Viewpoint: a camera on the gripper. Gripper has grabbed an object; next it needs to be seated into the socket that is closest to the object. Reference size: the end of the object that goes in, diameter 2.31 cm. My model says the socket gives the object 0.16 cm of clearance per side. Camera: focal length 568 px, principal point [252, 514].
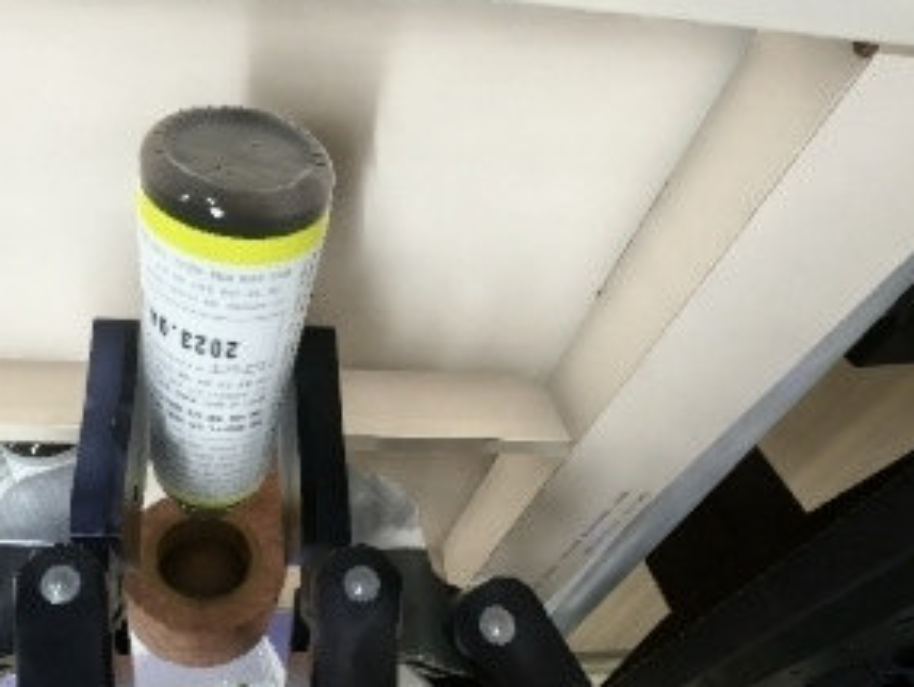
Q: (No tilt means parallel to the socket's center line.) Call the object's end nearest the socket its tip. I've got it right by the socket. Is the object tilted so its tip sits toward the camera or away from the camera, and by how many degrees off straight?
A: Tip away from the camera, 4°
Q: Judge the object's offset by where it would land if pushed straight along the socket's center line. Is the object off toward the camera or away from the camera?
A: toward the camera
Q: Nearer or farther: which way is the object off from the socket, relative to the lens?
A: Nearer
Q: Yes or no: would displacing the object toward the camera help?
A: No
